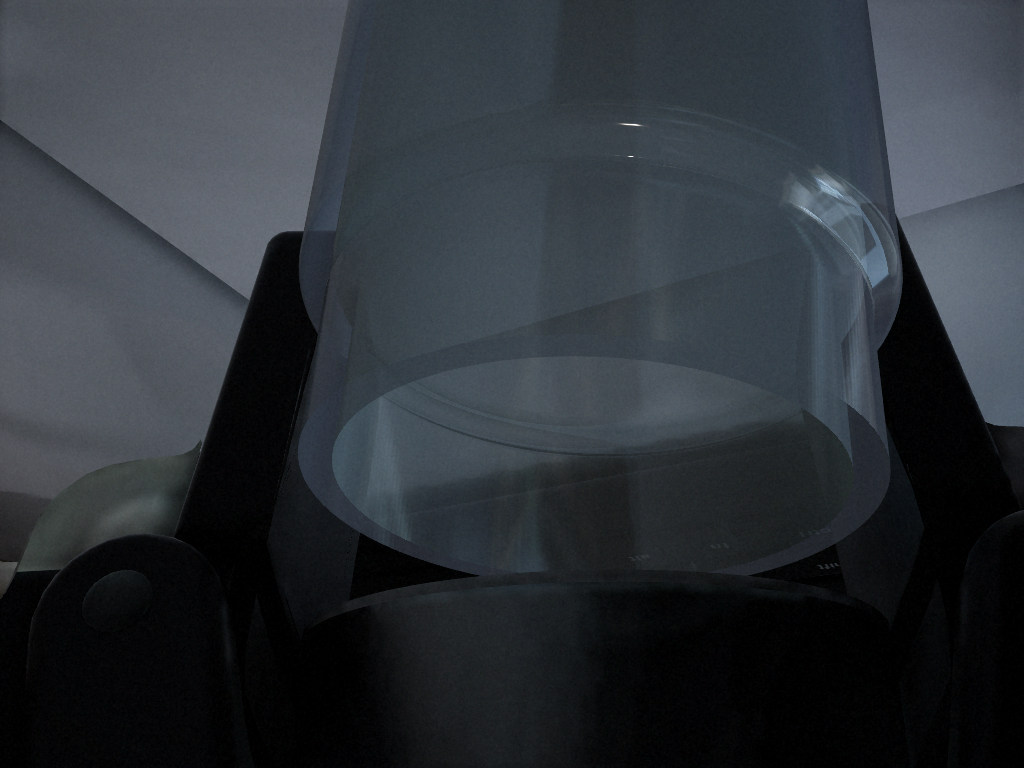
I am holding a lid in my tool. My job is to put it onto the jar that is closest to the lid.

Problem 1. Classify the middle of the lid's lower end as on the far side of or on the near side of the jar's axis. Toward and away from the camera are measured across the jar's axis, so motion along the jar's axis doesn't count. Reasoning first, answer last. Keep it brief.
Leading end at [591, 640], jar at [587, 491]
Gap along the axis ≈ 4.5 mm
Pushed straight on, it lands at [593, 585]
Its miss has a component of 92.6 px to the far side
Scale that way ≈ 5.29 px/mm
Offset = 92.6 / 5.29 = 17.5 mm
Final answer: Far side
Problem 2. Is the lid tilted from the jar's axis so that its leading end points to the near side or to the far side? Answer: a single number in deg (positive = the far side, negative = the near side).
-7
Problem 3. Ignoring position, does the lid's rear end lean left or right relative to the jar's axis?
Right
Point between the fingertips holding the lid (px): [580, 299]
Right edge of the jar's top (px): [884, 502]
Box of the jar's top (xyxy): [296, 334, 890, 592]
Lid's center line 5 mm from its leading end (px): [593, 706]
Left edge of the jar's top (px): [301, 480]
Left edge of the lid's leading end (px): [307, 644]
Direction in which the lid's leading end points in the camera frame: [0.00, -0.92, 0.40]
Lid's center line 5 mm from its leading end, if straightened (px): [589, 705]
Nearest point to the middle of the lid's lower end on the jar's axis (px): [585, 555]
